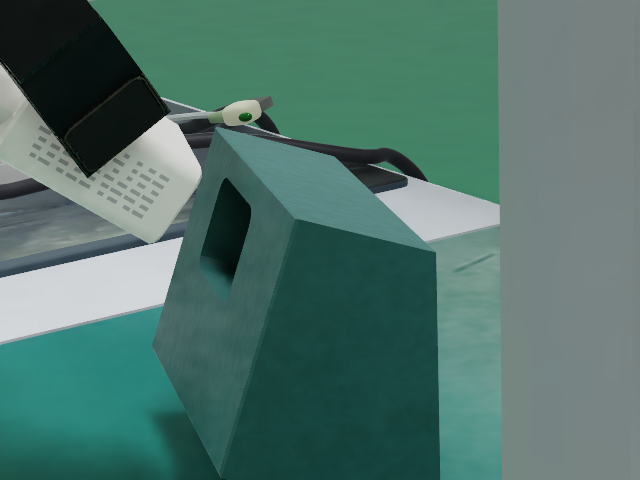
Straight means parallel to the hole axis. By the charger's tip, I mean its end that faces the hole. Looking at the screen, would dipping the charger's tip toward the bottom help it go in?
No
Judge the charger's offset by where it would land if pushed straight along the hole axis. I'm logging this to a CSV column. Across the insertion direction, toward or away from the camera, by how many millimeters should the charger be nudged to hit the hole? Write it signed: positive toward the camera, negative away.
-2.7
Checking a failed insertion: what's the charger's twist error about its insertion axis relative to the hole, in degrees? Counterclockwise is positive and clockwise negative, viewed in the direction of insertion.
-8°
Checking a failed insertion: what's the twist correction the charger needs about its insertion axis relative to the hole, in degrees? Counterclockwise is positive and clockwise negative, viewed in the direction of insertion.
8°
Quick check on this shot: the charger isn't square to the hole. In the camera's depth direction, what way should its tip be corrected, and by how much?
Toward the camera, 10°
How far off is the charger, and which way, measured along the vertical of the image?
10.6 mm toward the top
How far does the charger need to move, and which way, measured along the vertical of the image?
10.6 mm toward the bottom
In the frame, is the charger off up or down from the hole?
up
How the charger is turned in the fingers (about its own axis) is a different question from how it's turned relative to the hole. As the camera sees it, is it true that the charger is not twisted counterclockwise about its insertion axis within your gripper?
Yes
